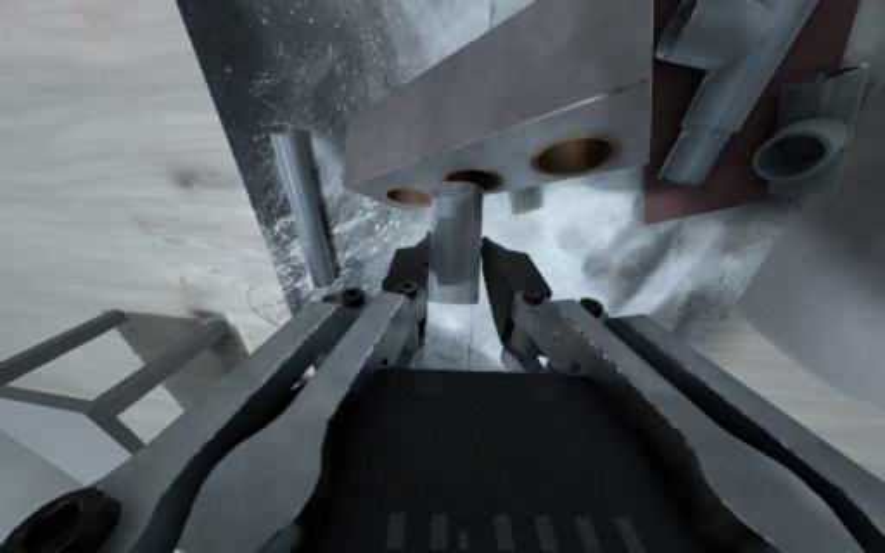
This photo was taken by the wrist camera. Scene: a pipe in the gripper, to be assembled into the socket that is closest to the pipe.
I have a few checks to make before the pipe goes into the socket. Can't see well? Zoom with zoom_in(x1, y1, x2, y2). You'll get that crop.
zoom_in(340, 100, 600, 360)
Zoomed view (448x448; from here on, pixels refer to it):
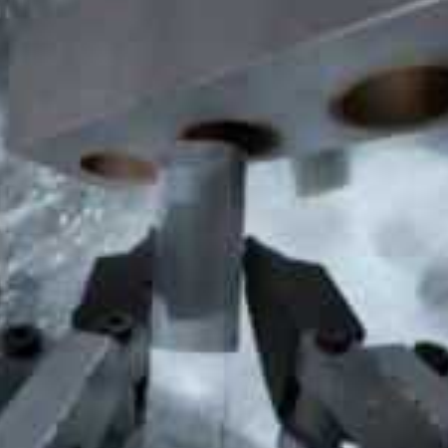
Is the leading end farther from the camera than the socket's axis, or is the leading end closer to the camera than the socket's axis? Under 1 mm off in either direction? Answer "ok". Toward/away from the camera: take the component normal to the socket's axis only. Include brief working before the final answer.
Leading end at (202, 156), socket at (227, 141)
Gap along the axis ≈ 8.9 mm
Pushed straight in, it lands at (204, 125)
Its miss has a component of 14.9 px closer to the camera
Scale that way ≈ 1.49 px/mm
Offset = 14.9 / 1.49 = 10.0 mm
So: closer
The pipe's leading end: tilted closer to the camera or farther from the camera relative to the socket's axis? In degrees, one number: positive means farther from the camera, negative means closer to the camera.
-3
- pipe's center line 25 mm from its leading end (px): (198, 246)
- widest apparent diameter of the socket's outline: 92 px
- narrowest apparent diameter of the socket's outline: 38 px
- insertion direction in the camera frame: [0.07, -1.00, 0.05]
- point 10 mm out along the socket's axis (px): (225, 174)
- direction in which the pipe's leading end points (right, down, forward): [0.04, -1.00, 0.00]
